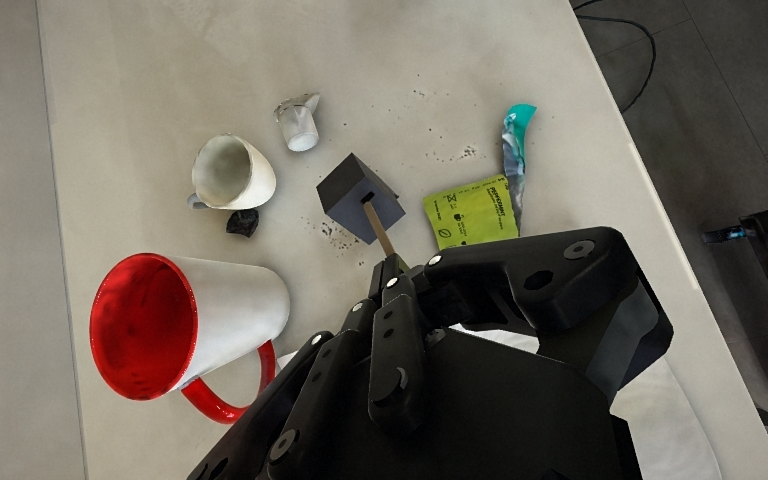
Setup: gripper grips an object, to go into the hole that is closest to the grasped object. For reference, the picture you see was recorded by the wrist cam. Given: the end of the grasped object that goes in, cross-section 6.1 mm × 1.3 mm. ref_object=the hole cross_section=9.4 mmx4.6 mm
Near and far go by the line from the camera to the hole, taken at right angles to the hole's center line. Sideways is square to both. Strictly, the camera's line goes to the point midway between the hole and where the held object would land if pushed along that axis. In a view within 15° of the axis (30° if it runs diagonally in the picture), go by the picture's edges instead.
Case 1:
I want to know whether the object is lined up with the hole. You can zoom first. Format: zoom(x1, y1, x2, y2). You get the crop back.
zoom(310, 160, 410, 260)
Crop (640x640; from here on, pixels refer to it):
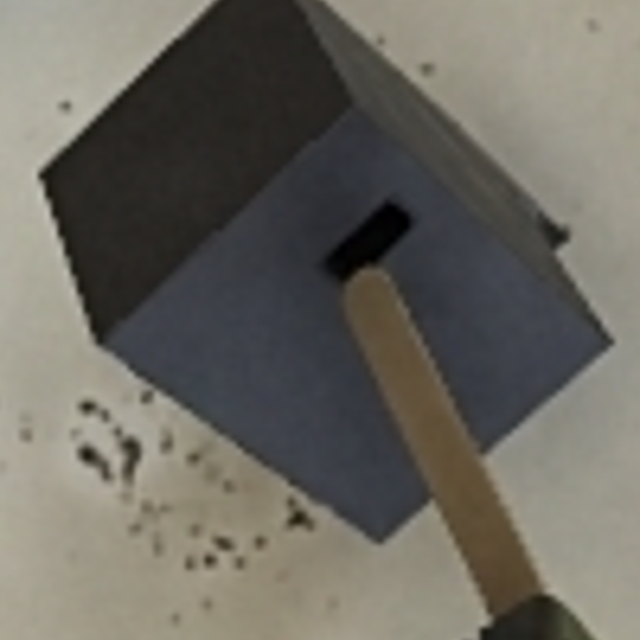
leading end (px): (357, 277)
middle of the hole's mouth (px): (369, 243)
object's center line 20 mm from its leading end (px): (428, 423)
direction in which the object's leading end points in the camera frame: [-0.36, -0.74, 0.57]
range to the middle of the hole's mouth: 19.6 cm
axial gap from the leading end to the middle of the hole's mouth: 1.2 mm
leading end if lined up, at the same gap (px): (372, 250)
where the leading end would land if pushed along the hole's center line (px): (354, 270)
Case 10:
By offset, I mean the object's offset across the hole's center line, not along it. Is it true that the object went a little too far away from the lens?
Yes
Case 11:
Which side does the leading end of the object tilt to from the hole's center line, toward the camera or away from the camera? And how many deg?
toward, 10.1°
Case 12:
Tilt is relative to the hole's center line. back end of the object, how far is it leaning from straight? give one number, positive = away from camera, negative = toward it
+10.1°
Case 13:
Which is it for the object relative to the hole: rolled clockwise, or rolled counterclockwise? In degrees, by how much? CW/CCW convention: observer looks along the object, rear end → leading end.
Can't tell exactly from this view: probably between 5.0° clockwise and 25.0° counterclockwise. I'd look again from closer, or from another side.
